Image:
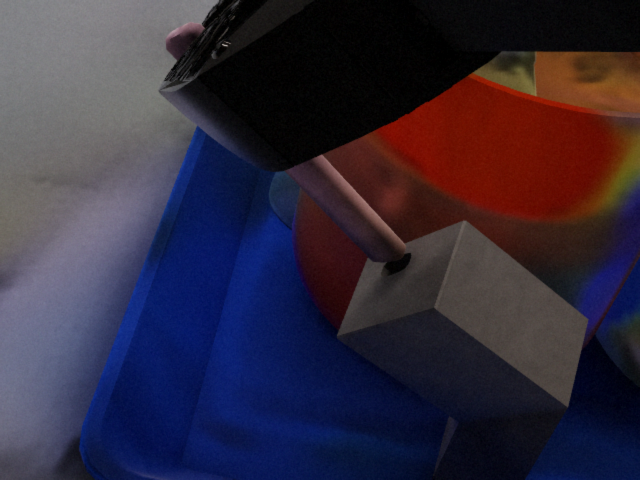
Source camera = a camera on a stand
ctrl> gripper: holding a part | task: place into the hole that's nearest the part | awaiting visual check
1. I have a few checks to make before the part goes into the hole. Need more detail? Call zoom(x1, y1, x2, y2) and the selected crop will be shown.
zoom(280, 110, 490, 320)
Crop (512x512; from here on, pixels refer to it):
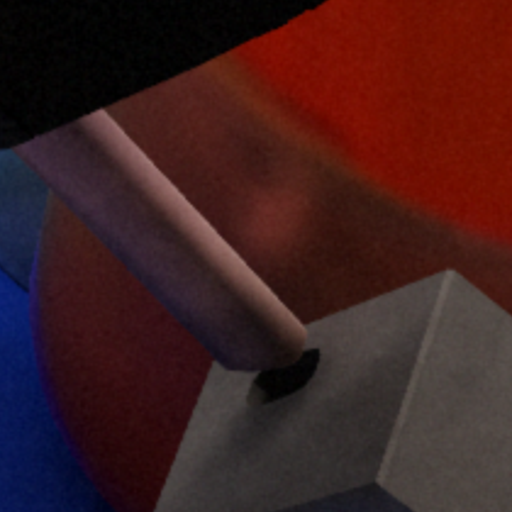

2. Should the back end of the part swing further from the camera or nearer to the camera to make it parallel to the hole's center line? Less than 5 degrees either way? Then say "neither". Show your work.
If it were straight, the part would be seen about 65° from end-on
It's seen about 56° from end-on
Its back end leans 65 - 56 = 9° nearer to the camera, so its leading end points further from the camera
So: Further

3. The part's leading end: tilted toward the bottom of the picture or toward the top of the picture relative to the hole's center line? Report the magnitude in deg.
Down, 8 degrees

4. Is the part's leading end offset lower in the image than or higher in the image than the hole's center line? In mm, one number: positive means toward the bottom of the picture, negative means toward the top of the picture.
-1.2

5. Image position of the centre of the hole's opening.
(282, 378)

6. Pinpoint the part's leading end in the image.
(272, 357)

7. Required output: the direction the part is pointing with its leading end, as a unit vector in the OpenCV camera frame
[0.61, 0.61, 0.50]

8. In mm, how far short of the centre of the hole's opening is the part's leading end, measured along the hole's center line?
3.1 mm

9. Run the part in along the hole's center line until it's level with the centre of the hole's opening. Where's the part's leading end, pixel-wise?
(292, 372)

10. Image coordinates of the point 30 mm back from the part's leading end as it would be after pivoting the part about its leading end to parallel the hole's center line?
(75, 208)

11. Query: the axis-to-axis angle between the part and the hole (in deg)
12 degrees
